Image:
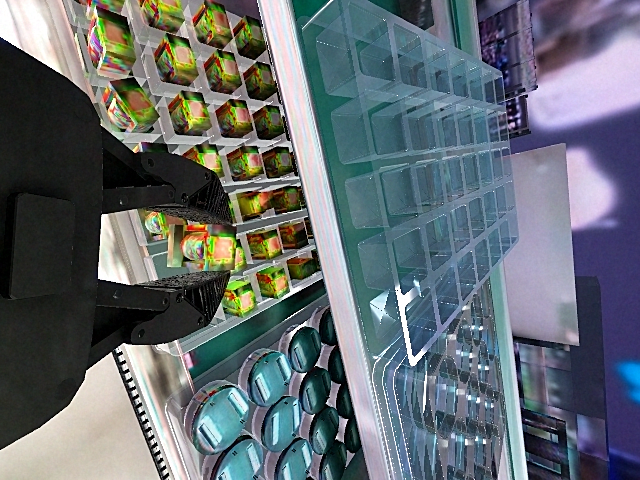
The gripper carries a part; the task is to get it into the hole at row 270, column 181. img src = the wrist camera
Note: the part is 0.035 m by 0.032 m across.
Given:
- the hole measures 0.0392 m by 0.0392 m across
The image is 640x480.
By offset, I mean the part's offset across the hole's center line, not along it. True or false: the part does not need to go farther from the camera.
False
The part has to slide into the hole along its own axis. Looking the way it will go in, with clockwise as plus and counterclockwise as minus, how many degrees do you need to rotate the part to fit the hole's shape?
-16.2°
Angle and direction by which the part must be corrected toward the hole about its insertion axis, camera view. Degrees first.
16.2° counterclockwise
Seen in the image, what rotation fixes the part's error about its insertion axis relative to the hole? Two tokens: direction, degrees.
anticlockwise 16.2
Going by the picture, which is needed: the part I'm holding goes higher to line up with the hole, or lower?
lower
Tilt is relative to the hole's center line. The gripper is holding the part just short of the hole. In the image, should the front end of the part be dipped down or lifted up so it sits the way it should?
down
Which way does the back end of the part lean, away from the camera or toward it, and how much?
Away from the camera, 4.9 degrees.
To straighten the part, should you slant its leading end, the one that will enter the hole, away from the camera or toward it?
away
